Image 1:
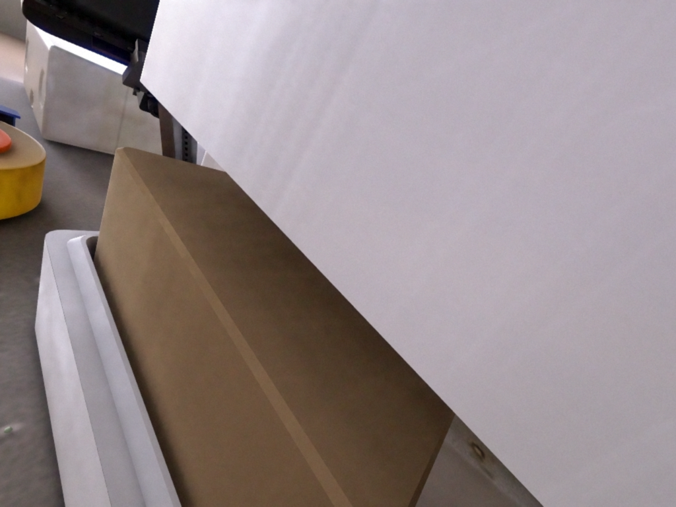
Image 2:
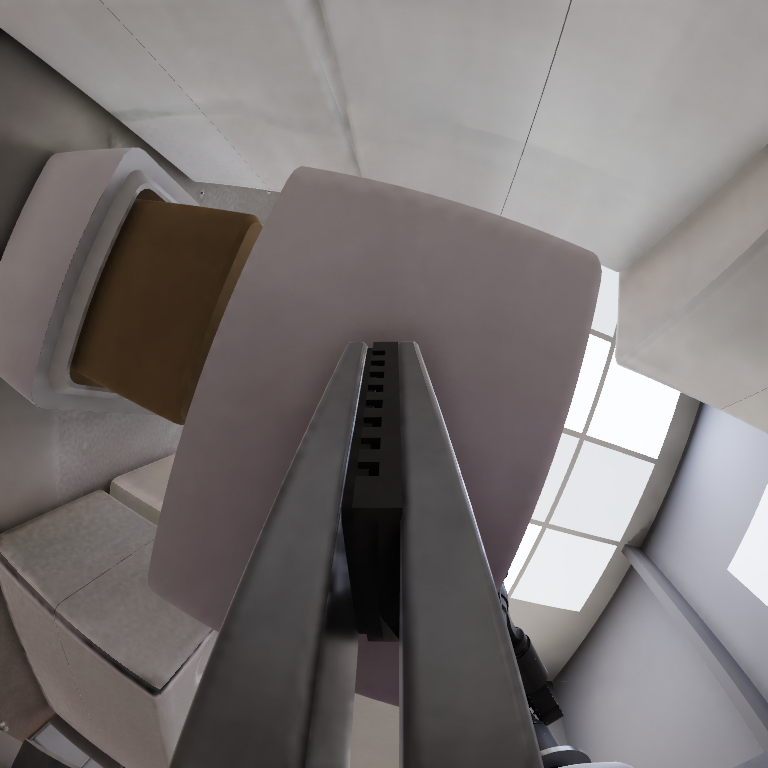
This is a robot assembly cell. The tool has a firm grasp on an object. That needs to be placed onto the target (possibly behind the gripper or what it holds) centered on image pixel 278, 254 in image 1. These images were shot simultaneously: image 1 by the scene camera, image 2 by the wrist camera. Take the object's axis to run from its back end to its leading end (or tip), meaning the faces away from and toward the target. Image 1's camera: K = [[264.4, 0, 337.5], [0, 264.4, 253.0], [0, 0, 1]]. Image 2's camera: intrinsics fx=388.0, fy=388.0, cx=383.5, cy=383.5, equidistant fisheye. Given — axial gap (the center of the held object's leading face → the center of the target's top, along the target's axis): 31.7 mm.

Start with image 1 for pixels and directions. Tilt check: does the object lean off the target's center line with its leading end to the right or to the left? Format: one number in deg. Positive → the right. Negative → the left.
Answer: -1
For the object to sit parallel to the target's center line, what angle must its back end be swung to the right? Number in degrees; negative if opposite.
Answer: -1
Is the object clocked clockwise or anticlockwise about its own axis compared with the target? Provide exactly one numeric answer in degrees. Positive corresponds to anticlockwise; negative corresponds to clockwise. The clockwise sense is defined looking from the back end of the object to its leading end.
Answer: 0
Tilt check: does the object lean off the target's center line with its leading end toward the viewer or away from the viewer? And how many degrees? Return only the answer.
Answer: Toward, 1°
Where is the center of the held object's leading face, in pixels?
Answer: (369, 228)
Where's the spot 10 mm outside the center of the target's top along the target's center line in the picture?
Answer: (288, 237)
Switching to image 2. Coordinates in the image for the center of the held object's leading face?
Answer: (322, 405)
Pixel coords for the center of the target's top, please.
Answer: (292, 356)
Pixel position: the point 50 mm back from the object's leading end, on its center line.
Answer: (419, 441)
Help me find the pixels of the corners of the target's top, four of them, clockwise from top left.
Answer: (254, 211), (346, 327), (313, 423), (174, 425)
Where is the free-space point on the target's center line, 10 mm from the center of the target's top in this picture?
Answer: (308, 361)
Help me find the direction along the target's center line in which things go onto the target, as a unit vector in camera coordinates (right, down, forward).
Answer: [-0.94, -0.31, 0.12]
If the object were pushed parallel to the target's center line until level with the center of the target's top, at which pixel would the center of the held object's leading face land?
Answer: (266, 384)
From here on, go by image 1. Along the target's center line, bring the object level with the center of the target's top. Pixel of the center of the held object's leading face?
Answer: (334, 282)
